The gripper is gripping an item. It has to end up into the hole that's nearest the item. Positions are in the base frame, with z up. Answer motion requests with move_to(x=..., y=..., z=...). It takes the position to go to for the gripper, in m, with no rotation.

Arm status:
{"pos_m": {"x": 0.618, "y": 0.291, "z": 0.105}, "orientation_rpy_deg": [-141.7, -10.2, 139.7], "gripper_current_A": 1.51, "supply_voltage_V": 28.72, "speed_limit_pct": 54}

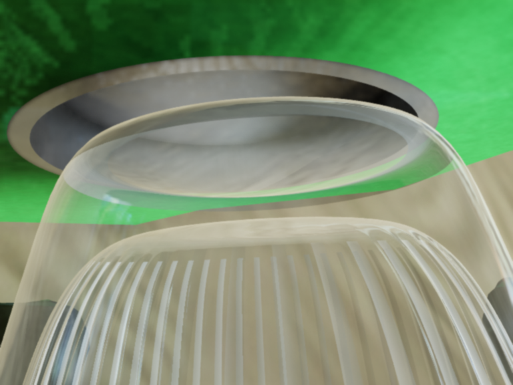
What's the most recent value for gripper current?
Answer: 1.51 A

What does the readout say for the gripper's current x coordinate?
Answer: 0.618 m
